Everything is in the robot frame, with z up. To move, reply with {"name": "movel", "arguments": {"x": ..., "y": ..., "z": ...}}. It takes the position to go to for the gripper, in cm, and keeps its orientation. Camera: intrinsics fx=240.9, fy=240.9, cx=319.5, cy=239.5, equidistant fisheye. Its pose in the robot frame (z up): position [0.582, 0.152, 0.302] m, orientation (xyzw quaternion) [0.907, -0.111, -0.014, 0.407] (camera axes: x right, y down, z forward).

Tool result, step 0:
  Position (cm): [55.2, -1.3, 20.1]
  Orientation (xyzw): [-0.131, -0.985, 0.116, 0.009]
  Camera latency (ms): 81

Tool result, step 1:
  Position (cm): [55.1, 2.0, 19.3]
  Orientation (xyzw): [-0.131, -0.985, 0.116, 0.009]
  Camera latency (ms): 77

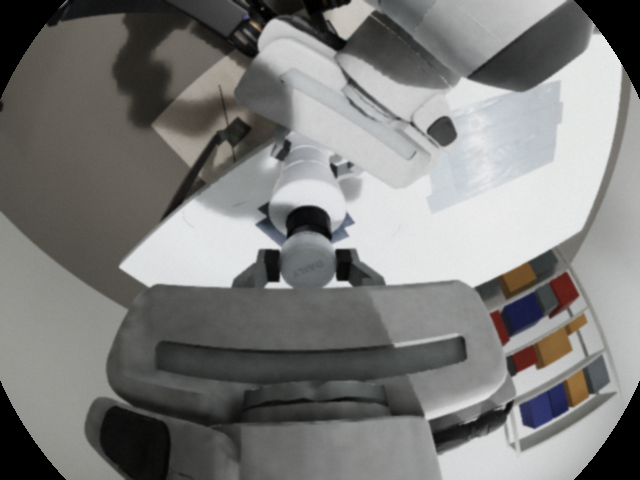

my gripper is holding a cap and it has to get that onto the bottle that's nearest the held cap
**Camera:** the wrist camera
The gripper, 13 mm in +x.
{"name": "movel", "arguments": {"x": 56.4, "y": 2.0, "z": 19.3}}
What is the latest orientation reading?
[-0.131, -0.985, 0.116, 0.009]
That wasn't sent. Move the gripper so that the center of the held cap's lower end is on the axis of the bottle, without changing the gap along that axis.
{"name": "movel", "arguments": {"x": 55.4, "y": 2.4, "z": 19.3}}
